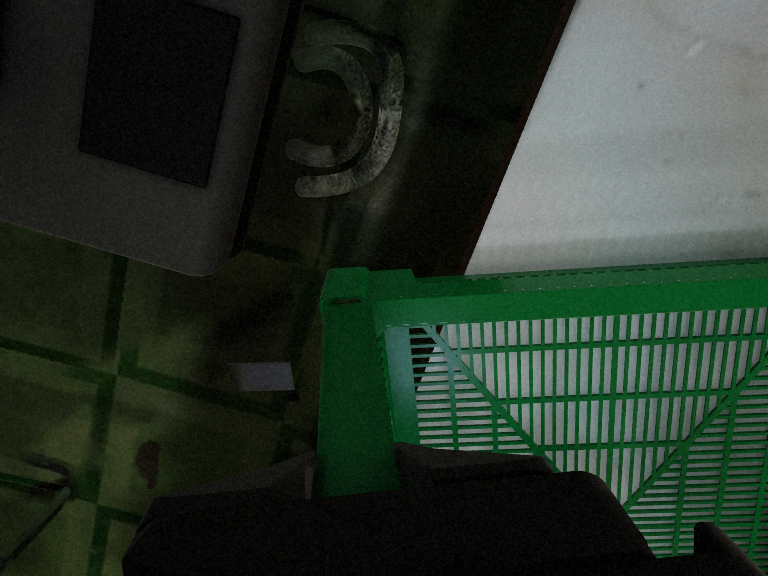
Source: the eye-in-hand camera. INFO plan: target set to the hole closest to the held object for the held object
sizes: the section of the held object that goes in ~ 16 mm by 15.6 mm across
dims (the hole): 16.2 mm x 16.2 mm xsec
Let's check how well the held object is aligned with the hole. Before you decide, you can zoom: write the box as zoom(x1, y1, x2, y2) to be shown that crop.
zoom(280, 270, 460, 450)
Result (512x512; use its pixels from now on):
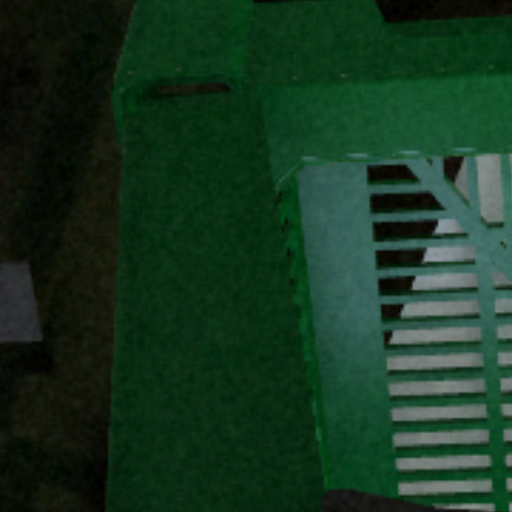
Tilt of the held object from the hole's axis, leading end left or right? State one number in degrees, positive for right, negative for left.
-4
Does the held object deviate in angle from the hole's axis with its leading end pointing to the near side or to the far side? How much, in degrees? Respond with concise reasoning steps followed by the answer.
If it were straight, the held object would be seen about 32° from end-on
It's seen about 17° from end-on
Its rear end leans 32 - 17 = 15° to the near side, so its leading end points to the far side
Answer: Far side, 15°
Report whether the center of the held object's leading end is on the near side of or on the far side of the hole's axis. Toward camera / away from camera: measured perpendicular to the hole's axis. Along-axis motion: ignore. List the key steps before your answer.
Leading end at [195, 147], hole at [181, 133]
Gap along the axis ≈ 4.9 mm
Pushed straight in, it lands at [198, 129]
Its miss has a component of 6.5 px to the near side
Scale that way ≈ 5.88 px/mm
Offset = 6.5 / 5.88 = 1.1 mm
Answer: Near side
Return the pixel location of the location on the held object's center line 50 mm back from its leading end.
[202, 269]
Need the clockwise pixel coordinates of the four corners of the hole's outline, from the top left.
[119, 88], [230, 81], [243, 177], [134, 183]
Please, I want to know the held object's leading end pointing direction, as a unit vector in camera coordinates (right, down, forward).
[-0.06, -0.25, 0.97]
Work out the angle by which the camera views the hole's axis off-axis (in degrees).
32°
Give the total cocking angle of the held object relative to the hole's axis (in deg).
16°
